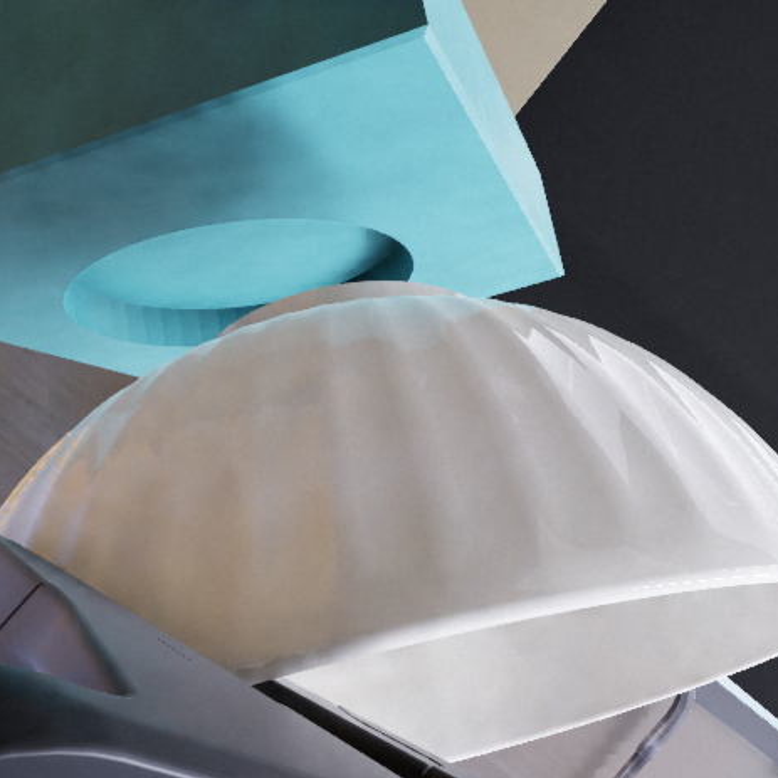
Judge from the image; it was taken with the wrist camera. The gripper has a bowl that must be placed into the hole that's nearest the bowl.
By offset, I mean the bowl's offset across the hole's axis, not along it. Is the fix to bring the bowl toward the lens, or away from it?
Away from the lens, 45.4 mm.
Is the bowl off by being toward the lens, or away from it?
Toward the lens, 45.4 mm.
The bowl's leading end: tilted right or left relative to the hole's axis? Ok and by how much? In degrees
right, 0.9°
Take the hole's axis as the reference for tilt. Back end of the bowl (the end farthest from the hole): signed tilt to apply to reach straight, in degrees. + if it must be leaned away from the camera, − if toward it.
15.0°
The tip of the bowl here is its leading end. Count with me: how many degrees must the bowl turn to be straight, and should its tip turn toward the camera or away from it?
15.0 degrees, toward the camera.
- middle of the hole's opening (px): (249, 292)
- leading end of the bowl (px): (352, 371)
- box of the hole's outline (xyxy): [64, 219, 413, 346]
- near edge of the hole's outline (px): (227, 222)
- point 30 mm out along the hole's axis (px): (270, 413)
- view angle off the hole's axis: 69.5°
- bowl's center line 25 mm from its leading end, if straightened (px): (378, 503)
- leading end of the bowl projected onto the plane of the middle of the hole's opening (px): (319, 198)
